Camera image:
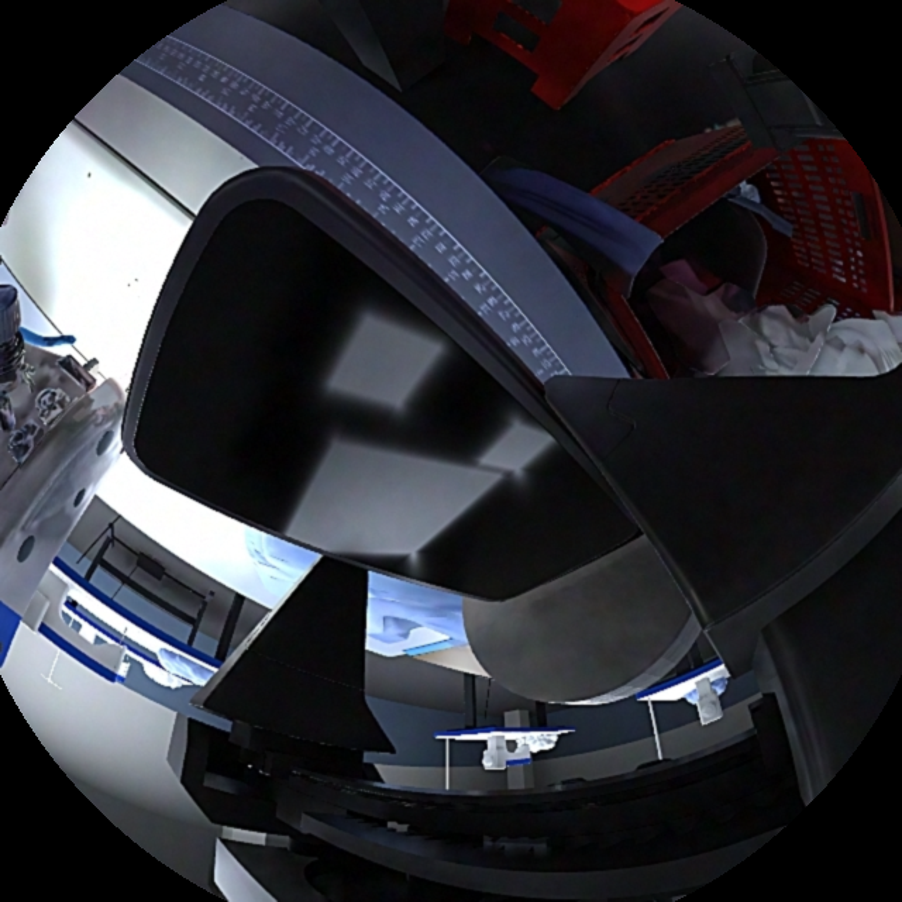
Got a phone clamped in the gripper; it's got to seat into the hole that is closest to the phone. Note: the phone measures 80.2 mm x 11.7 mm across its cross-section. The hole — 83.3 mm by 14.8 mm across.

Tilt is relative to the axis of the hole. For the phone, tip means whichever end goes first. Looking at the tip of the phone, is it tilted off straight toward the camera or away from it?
Away
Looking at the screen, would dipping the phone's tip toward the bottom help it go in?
Yes
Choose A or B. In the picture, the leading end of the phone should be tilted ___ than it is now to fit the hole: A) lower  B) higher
A
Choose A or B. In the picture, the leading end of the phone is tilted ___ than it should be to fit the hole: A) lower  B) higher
B
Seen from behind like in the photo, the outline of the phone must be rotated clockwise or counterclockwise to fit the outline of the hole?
clockwise
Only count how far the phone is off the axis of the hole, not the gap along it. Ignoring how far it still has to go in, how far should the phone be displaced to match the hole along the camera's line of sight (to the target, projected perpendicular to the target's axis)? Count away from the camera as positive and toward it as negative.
+5 mm
